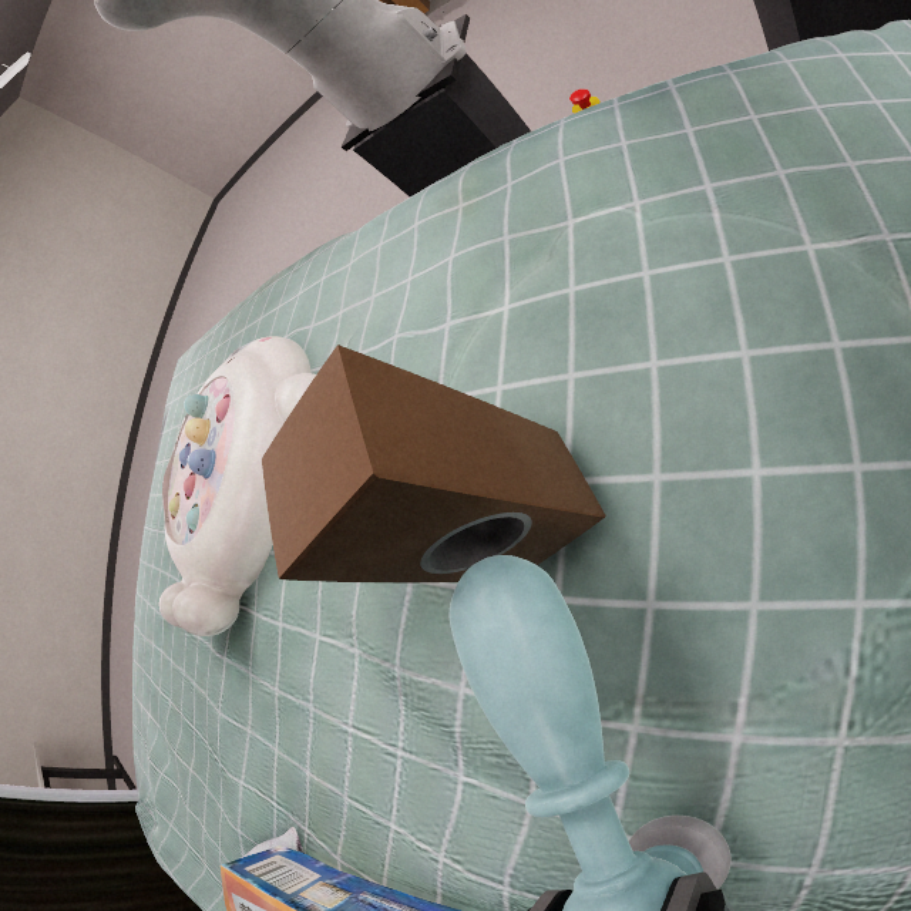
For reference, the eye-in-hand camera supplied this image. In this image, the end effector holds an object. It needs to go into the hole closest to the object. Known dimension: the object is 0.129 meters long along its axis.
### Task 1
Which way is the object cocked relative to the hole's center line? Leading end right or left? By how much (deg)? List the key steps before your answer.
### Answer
Leading end at (485, 561)
50 mm back along its center line: (553, 731)
If it were straight, that would be at (556, 730)
The difference has a component of 3.0 px left
At about 4.05 px/mm, that's 3.0 / 4.05 = 0.7 mm
Its back end leans asin(0.7 / 50) = 1° that way, so its leading end points right
Final answer: 1 deg right
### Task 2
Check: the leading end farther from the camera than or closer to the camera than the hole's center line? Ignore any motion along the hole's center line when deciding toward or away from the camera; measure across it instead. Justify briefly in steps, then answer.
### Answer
Leading end at (485, 561), hole at (477, 545)
Gap along the axis ≈ 10.9 mm
Pushed straight in, it lands at (471, 528)
Its miss has a component of 18.4 px closer to the camera
Scale that way ≈ 1.26 px/mm
Offset = 18.4 / 1.26 = 14.6 mm
Final answer: closer
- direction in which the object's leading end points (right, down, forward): [-0.32, -0.78, 0.53]
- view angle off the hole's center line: 69 deg
